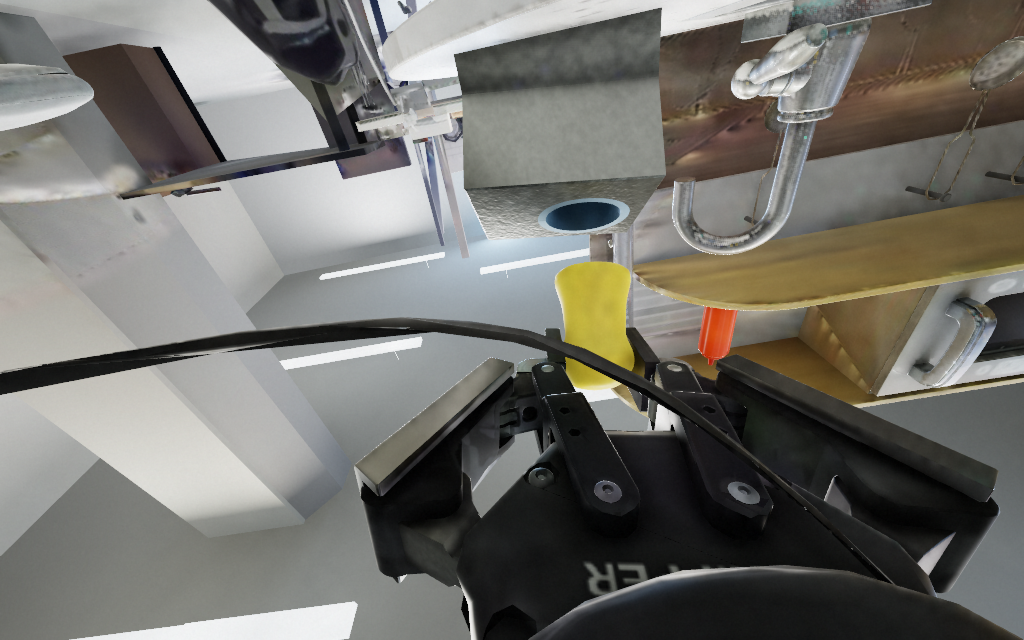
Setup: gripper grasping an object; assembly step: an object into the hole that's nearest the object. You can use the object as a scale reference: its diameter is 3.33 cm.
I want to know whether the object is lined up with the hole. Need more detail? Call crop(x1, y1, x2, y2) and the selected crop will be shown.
crop(440, 130, 700, 390)
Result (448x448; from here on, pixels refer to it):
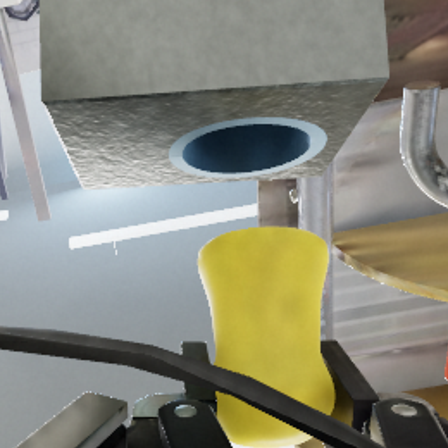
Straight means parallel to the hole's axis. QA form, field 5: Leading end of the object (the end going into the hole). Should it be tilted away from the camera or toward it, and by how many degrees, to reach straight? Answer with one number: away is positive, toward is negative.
-6.7°
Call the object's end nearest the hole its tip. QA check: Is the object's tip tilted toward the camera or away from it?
The tip is tilted 6.7° away from the camera.
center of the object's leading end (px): (260, 247)
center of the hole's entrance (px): (245, 151)
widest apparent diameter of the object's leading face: 129 px
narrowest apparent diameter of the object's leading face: 42 px
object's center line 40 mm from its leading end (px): (267, 399)
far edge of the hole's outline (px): (246, 172)
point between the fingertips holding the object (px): (256, 367)
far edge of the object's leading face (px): (260, 266)
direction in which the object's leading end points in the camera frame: [0.00, -0.98, 0.21]
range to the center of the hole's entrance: 17.2 cm
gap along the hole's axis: 26.6 mm
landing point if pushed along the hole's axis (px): (255, 150)
